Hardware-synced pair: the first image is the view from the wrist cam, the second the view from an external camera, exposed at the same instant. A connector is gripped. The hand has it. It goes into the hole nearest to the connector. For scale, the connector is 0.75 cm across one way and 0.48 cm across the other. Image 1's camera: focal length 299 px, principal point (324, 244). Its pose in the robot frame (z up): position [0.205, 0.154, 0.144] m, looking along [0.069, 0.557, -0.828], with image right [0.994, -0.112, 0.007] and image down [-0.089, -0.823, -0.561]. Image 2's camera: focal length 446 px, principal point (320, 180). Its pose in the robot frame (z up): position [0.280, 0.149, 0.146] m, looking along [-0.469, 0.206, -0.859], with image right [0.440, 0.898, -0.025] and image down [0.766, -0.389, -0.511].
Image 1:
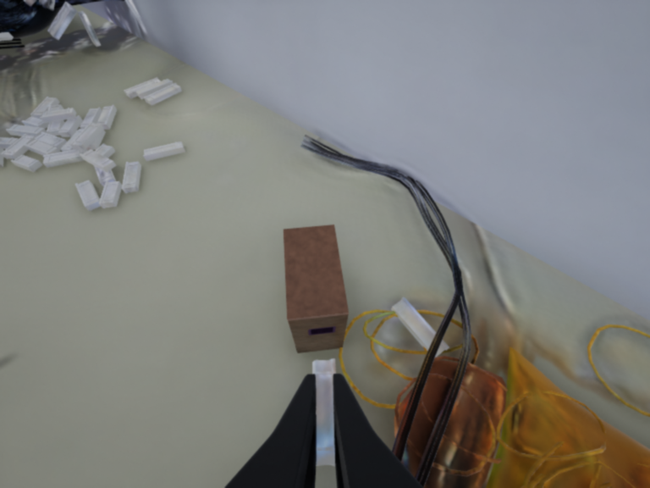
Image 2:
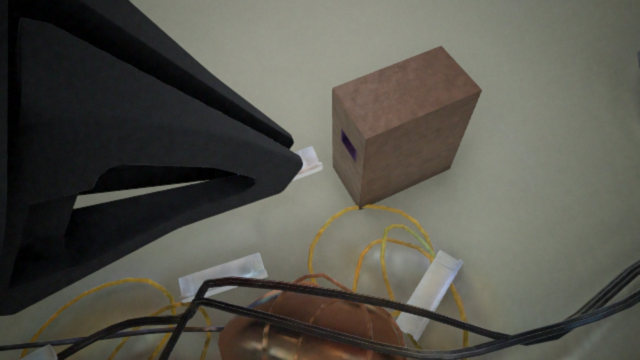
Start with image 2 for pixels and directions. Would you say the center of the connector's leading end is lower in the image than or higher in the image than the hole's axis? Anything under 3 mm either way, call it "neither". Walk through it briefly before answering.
Leading end at (318, 157), hole at (348, 145)
Gap along the axis ≈ 10.5 mm
Pushed straight in, it lands at (347, 144)
Its miss has a component of 1.0 px toward the top of the picture
Scale that way ≈ 3.13 px/mm
Offset = 1.0 / 3.13 = 0.3 mm
Answer: neither
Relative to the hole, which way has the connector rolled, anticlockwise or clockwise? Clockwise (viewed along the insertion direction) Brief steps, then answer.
Across its leading end, its midline runs from (314, 146) to (322, 167)
Matched to the hole, that would run from (314, 148) to (322, 166)
So it's rolled about 16° clockwise
Answer: clockwise
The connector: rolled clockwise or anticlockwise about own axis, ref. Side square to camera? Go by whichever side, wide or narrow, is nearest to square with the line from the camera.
anticlockwise
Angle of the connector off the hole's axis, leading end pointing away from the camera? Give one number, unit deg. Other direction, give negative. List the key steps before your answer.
If it were straight, the connector would be seen about 77° from end-on
It's seen about 84° from end-on
Its back end leans 84 - 77 = 7° further from the camera, so its leading end points nearer to the camera
Answer: -7
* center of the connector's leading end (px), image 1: (323, 359)
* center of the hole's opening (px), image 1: (321, 330)
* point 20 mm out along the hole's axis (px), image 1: (328, 387)
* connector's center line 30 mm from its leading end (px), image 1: (325, 459)
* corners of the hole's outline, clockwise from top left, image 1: (310, 329), (333, 327), (332, 332), (311, 334)
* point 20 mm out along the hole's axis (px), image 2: (291, 169)
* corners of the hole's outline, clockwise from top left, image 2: (342, 130), (355, 150), (354, 160), (342, 141)
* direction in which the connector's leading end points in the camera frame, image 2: [0.93, -0.35, 0.10]
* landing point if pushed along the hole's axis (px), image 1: (320, 331)
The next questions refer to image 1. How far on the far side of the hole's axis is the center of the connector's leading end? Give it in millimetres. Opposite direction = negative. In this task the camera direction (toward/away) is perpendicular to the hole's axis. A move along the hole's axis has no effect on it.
0.1
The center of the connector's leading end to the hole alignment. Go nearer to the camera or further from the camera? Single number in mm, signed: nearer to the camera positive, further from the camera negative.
0.1
